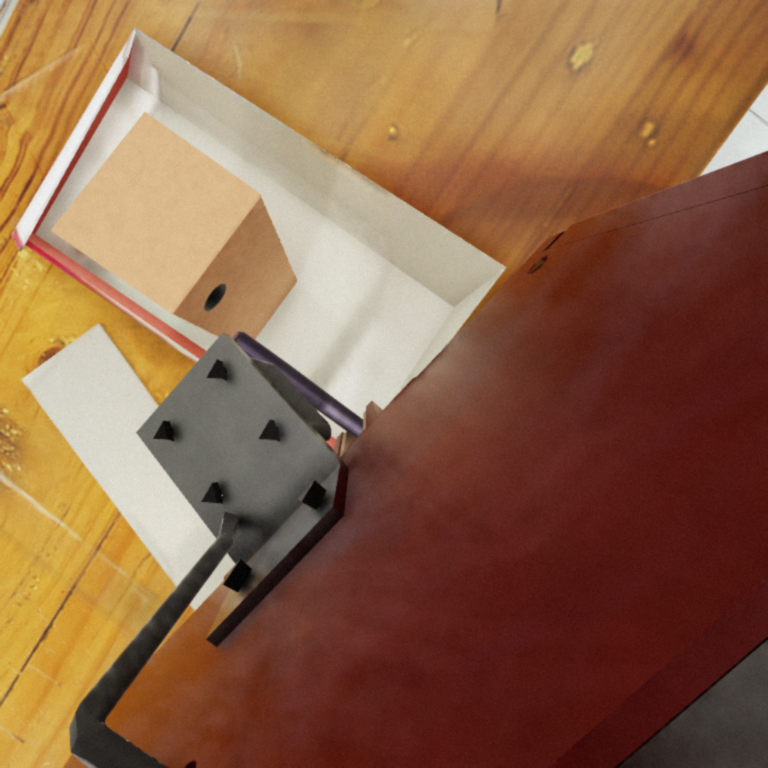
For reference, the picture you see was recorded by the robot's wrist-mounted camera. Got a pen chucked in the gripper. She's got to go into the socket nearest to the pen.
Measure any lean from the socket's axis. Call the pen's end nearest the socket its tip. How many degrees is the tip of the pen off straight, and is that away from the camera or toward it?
27°, toward the camera
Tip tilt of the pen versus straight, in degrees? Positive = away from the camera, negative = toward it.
-27°
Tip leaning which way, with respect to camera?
Toward the camera.
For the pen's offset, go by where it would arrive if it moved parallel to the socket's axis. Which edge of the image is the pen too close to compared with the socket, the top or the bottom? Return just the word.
bottom
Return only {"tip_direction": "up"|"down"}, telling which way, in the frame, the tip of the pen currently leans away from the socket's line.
{"tip_direction": "up"}
